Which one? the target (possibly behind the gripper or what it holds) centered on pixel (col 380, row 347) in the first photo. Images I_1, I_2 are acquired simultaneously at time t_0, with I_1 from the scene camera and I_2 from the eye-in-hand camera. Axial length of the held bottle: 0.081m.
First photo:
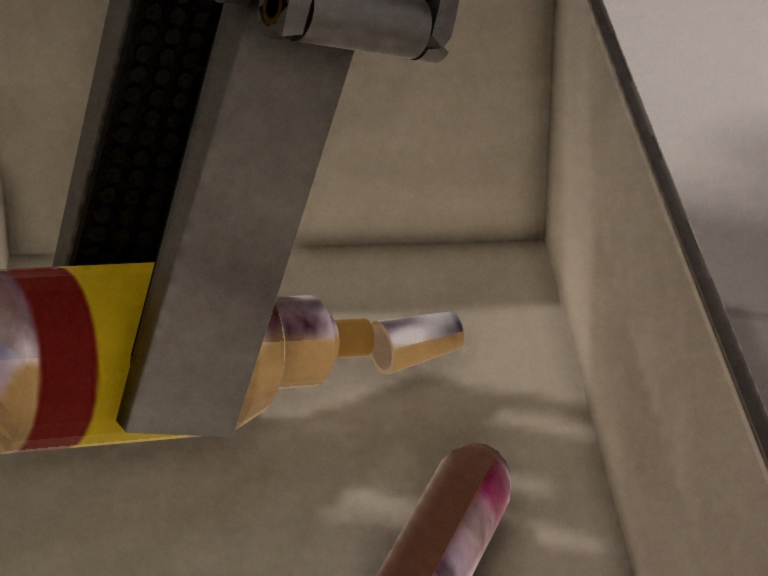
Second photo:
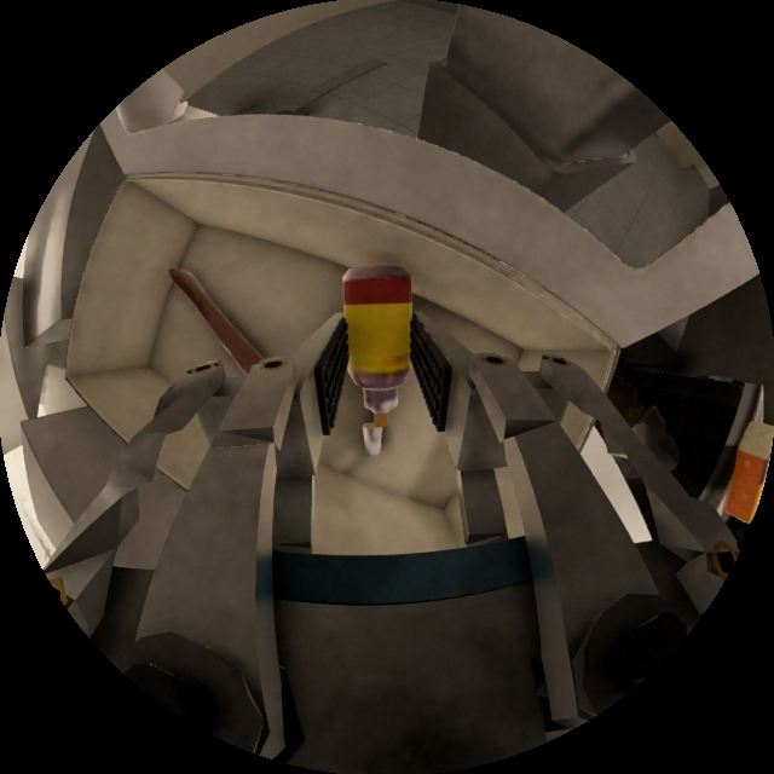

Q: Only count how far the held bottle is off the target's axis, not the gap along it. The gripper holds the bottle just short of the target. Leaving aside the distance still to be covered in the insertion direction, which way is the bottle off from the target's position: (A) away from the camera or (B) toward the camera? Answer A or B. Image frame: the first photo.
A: A
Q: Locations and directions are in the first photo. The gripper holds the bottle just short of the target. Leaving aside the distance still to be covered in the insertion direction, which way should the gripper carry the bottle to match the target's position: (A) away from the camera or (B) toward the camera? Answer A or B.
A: B
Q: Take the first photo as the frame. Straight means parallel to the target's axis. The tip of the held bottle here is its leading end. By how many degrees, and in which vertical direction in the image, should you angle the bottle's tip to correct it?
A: 8° up
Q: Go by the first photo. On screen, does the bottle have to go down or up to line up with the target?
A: Down
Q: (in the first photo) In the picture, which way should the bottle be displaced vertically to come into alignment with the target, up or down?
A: Down
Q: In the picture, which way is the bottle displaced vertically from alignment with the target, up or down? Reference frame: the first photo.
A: Up
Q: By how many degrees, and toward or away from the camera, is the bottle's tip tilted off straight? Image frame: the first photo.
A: 6 degrees, away from the camera.
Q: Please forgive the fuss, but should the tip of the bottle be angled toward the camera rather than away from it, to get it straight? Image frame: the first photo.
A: Yes
